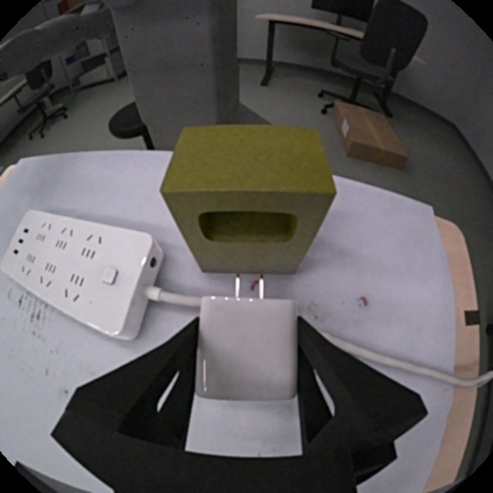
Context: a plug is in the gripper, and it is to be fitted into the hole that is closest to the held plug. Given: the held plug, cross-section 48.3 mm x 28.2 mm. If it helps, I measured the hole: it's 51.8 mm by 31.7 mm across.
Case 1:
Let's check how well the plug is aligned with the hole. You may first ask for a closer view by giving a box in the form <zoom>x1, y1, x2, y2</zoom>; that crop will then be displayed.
<zoom>80, 190, 330, 440</zoom>
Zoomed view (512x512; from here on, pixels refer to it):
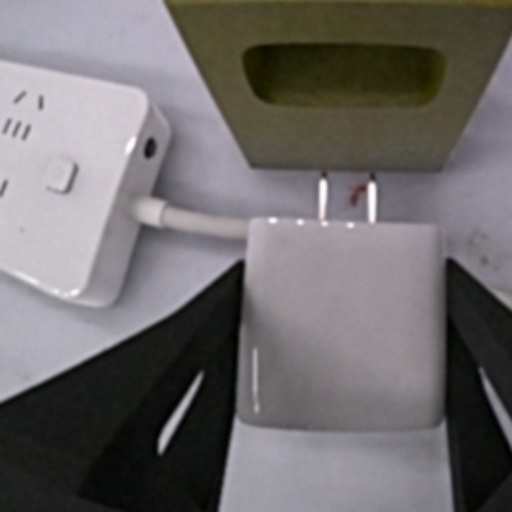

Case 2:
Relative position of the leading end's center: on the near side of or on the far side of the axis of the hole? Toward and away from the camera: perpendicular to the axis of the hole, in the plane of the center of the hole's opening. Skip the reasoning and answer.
far side

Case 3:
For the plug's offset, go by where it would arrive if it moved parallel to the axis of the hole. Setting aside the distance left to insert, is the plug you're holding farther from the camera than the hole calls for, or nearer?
Farther
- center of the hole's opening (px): (344, 79)
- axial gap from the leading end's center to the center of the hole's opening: 20.8 mm
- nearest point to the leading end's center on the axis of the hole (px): (341, 153)
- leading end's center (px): (347, 173)
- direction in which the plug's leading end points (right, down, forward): [0.03, -0.90, 0.44]
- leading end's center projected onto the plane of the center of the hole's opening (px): (349, 105)

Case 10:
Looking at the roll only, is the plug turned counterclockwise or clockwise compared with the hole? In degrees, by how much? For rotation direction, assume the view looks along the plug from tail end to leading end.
clockwise, 4°

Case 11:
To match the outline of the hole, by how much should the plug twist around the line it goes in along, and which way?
Anticlockwise, 4°.
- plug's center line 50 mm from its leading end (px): (341, 365)

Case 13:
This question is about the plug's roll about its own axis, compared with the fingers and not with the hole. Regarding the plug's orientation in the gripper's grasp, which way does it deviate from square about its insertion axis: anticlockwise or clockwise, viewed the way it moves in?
Clockwise

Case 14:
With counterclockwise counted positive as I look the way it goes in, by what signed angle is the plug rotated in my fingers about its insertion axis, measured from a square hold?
-4°
